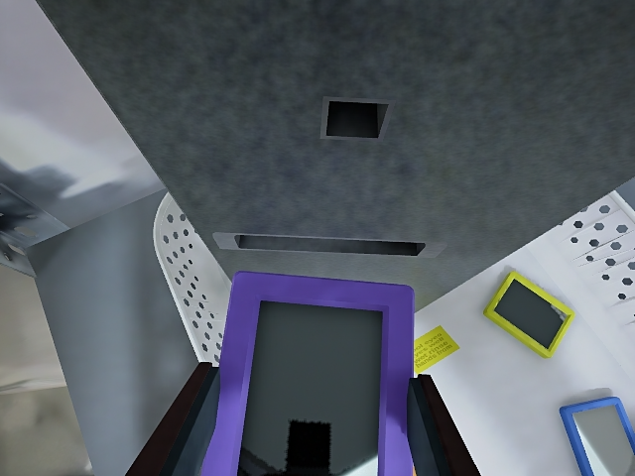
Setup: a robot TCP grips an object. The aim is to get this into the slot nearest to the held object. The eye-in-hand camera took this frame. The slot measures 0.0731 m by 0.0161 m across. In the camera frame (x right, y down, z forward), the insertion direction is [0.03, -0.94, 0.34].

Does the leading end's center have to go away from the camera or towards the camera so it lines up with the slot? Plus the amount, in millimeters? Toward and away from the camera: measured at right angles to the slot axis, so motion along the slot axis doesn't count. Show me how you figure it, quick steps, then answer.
Leading end at [323, 279], slot at [329, 245]
Gap along the axis ≈ 11.6 mm
Pushed straight in, it lands at [324, 252]
Its miss has a component of 6.7 px away from the camera
Scale that way ≈ 0.79 px/mm
Offset = 6.7 / 0.79 = 8.5 mm
Answer: 8.5 mm towards

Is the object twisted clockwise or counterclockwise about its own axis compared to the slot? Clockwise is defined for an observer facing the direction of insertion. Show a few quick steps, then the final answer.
Across its leading end, its midline runs from [236, 272] to [411, 287]
Matched to the slot, that would run from [236, 271] to [410, 288]
So it's rolled about 2° counterclockwise
Answer: counterclockwise

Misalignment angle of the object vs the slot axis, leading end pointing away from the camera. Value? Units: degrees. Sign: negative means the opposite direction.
-1

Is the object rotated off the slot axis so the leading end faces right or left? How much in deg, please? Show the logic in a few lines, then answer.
Leading end at [323, 279]
50 mm back along its center line: [312, 415]
If it were straight, that would be at [319, 415]
The difference has a component of 7.7 px left
At about 2.78 px/mm, that's 7.7 / 2.78 = 2.8 mm
Its back end leans asin(2.8 / 50) = 3° that way, so its leading end points right
Answer: 3 degrees right
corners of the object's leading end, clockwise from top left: [233, 267], [415, 283], [407, 291], [239, 276]
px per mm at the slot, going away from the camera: 0.8
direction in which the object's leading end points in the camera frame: [0.09, -0.94, 0.33]
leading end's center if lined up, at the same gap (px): [329, 274]
